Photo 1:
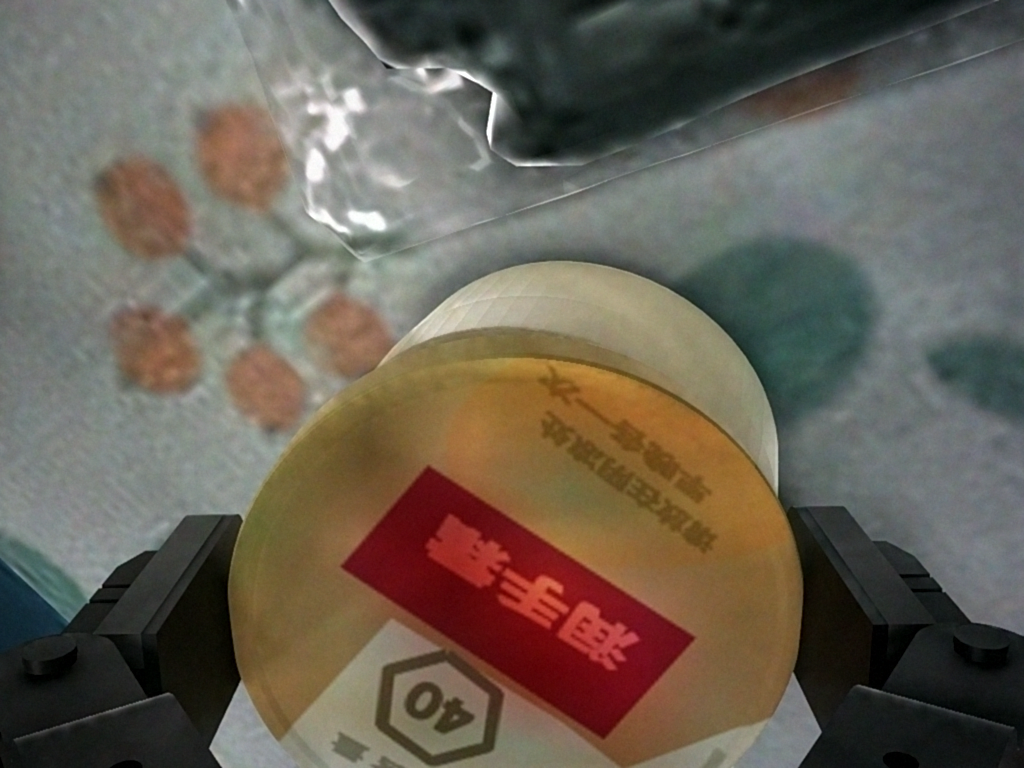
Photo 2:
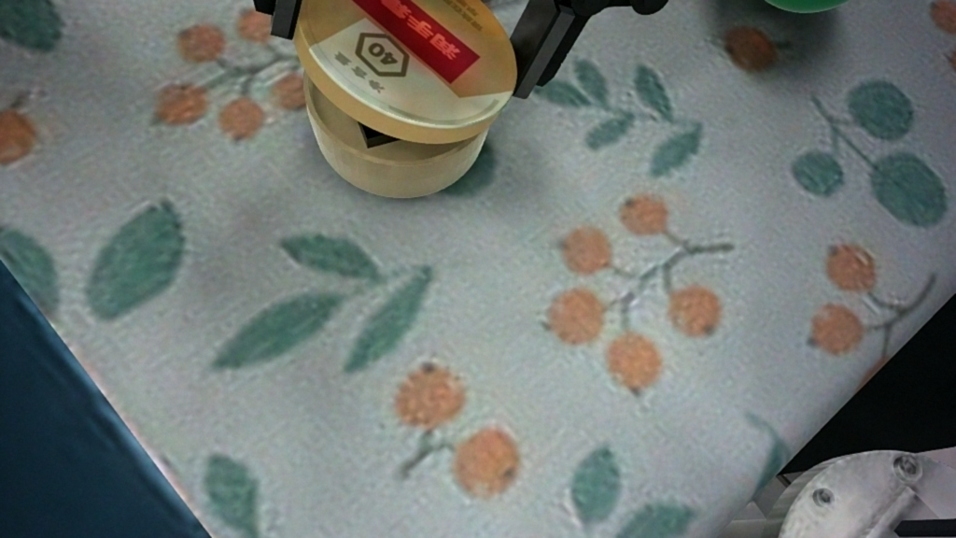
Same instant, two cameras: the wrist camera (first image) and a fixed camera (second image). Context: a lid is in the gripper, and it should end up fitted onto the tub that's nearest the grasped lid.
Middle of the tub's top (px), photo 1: (536,533)
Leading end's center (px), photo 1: (515,588)
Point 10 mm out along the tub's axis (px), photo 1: (517,576)
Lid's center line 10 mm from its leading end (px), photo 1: (515,629)
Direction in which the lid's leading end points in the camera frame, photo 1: [0.00, -0.36, 0.93]
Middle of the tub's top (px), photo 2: (401,80)
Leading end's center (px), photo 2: (404,55)
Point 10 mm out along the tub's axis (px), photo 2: (402,62)
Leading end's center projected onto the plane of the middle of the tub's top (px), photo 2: (404,79)
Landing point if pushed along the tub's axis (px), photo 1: (541,531)

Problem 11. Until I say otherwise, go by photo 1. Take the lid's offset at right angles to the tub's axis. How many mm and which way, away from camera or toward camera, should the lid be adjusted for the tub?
0.8 mm away from the camera.

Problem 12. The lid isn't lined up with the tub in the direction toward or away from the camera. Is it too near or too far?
Too near

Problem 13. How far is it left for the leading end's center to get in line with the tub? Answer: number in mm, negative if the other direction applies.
0.5

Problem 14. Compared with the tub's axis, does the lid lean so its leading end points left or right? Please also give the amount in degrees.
Left, 13°

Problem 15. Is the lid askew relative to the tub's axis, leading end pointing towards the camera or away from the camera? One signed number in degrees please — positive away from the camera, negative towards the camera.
14

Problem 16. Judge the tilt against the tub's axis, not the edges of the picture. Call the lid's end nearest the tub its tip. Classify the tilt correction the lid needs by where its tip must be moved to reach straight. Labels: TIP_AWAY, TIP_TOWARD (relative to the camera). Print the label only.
TIP_TOWARD

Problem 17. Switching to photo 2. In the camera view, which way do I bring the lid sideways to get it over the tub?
To the left

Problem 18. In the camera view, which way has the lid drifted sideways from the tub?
To the right
